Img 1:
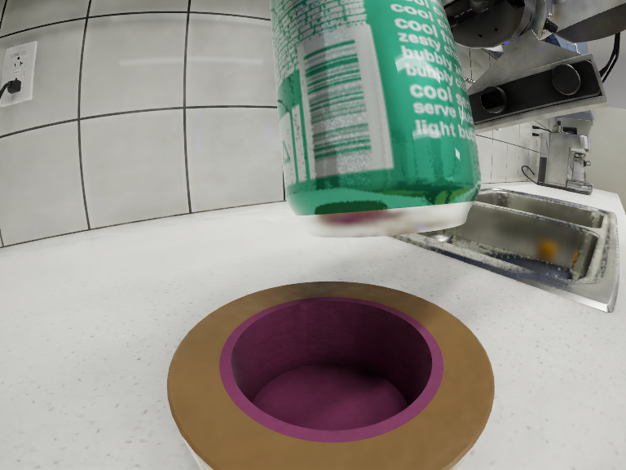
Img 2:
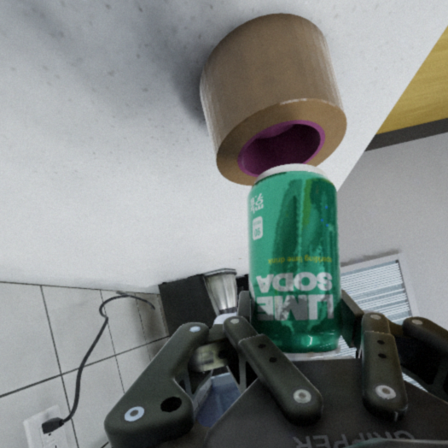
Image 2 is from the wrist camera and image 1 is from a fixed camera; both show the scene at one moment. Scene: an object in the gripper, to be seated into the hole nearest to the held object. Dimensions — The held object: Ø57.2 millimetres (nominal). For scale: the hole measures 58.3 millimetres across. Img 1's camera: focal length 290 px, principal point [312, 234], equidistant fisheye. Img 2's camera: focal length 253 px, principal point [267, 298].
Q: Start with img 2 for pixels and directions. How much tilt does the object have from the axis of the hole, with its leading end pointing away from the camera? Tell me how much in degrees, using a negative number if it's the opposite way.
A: 4
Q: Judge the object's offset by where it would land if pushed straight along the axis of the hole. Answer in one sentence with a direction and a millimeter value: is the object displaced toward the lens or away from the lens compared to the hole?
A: It is displaced 21.8 mm toward the lens.
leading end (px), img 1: [387, 226]
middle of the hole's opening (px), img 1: [331, 349]
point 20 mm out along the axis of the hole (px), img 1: [333, 288]
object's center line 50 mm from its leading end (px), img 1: [367, 67]
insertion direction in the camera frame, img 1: [0.01, 0.96, 0.28]
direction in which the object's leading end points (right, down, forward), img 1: [0.10, 0.99, 0.10]
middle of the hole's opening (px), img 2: [280, 153]
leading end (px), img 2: [290, 183]
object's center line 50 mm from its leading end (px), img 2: [293, 261]
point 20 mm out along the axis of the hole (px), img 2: [287, 179]
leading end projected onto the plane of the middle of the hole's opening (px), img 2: [278, 134]
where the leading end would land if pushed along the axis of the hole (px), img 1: [379, 321]
